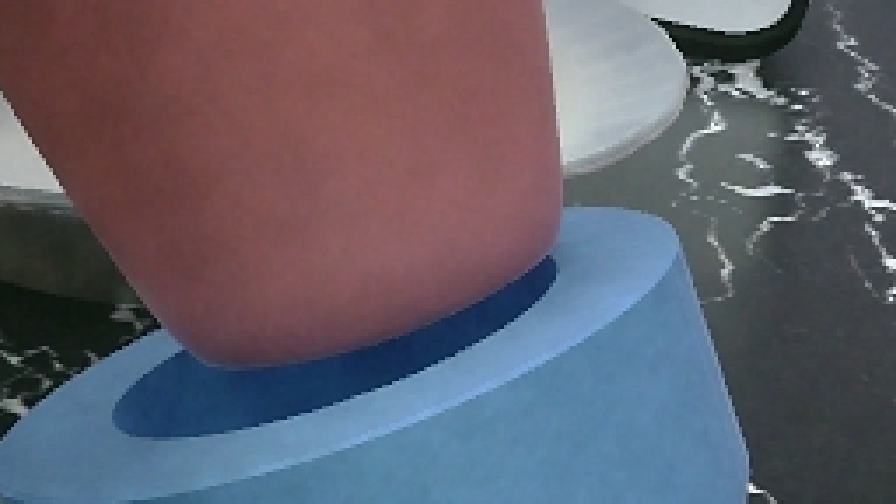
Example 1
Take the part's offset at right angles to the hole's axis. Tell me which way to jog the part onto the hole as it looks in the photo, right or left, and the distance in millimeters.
Left, 7 millimeters
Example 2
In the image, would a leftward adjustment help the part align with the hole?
Yes
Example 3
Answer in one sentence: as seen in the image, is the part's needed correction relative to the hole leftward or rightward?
Its needed correction is leftward.
